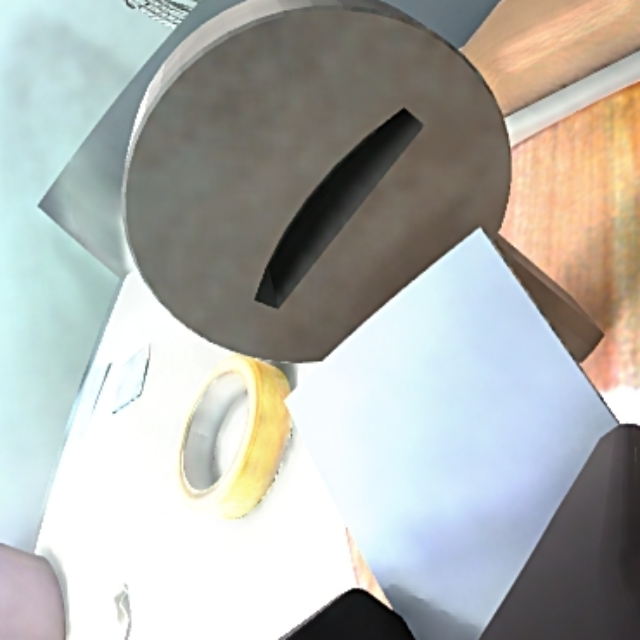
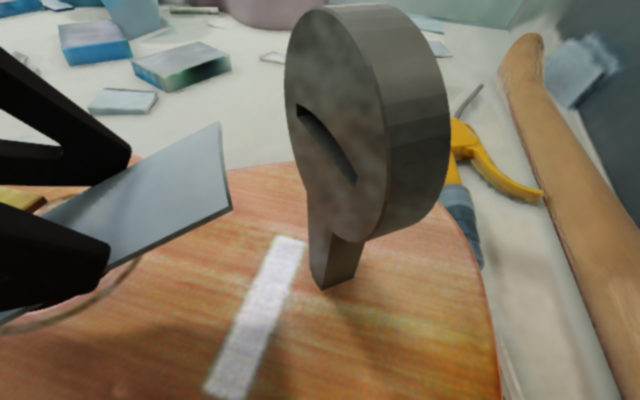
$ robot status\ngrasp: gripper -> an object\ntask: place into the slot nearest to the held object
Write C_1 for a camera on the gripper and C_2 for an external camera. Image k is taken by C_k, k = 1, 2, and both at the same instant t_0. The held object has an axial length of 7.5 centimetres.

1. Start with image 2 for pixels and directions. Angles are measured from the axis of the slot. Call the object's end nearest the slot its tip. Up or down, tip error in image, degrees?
Up 15°
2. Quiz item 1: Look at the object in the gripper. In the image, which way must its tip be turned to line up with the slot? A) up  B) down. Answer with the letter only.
B
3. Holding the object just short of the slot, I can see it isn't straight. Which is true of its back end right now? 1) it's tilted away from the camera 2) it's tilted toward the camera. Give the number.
1
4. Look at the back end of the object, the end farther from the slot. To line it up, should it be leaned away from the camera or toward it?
Toward it
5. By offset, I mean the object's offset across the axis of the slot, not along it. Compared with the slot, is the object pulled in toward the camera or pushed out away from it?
Pushed out
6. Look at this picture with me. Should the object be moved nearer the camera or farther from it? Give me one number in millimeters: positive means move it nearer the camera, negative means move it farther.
+0.6 mm
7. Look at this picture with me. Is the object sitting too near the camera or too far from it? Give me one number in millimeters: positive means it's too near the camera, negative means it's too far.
-0.6 mm
